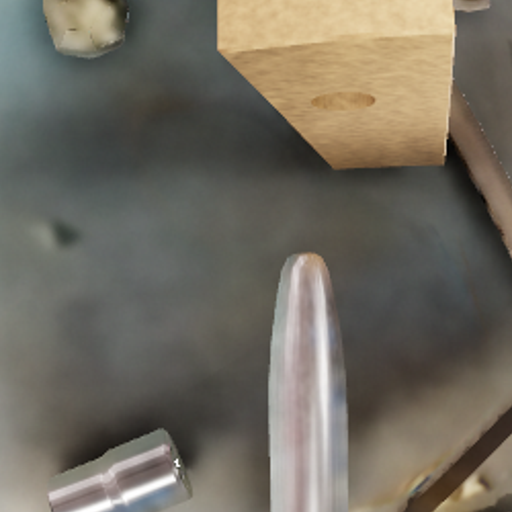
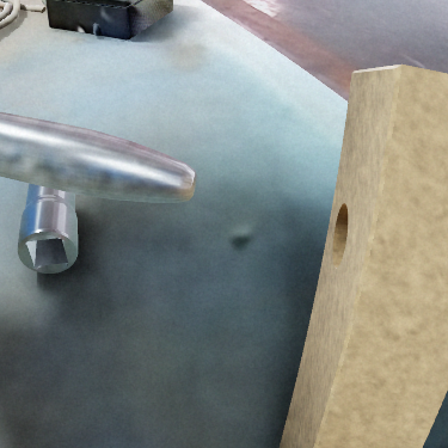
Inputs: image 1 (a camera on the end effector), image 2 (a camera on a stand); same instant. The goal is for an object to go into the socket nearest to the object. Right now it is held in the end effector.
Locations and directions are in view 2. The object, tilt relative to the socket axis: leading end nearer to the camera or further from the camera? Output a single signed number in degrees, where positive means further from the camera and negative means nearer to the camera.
2

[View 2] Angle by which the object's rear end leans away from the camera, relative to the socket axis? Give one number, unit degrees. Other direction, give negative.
-2

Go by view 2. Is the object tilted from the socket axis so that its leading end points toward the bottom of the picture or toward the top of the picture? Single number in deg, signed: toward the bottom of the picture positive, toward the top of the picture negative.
5

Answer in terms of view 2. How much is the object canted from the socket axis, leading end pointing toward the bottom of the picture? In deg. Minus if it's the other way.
5

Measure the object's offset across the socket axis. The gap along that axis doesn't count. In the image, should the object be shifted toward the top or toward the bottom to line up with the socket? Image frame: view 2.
Toward the bottom

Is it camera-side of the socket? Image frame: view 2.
No.

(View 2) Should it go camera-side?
Yes.

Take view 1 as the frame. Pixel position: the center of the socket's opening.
[343, 101]

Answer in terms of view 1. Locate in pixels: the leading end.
[304, 254]

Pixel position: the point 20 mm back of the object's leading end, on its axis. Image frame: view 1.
[306, 361]

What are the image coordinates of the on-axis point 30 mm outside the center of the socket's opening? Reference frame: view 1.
[349, 253]

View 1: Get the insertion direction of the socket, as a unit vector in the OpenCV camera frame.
[-0.03, -1.00, -0.06]

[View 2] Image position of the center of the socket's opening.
[340, 235]

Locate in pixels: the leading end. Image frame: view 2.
[195, 186]

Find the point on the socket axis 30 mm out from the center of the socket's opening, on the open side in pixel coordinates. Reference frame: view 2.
[188, 216]

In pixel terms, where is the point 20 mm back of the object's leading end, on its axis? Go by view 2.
[104, 166]

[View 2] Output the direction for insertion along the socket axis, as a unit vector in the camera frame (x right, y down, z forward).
[0.99, 0.13, -0.08]

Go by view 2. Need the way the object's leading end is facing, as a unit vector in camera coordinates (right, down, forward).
[0.97, 0.22, -0.04]

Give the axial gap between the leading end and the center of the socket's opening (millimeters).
30.2

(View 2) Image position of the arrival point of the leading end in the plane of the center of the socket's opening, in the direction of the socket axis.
[337, 204]

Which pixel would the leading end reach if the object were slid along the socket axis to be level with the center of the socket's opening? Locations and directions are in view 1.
[299, 98]

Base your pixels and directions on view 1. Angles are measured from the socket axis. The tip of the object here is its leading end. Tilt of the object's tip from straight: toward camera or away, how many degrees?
Away, 6°

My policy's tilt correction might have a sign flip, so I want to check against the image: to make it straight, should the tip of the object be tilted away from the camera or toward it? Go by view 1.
The tip should be tilted toward the camera.
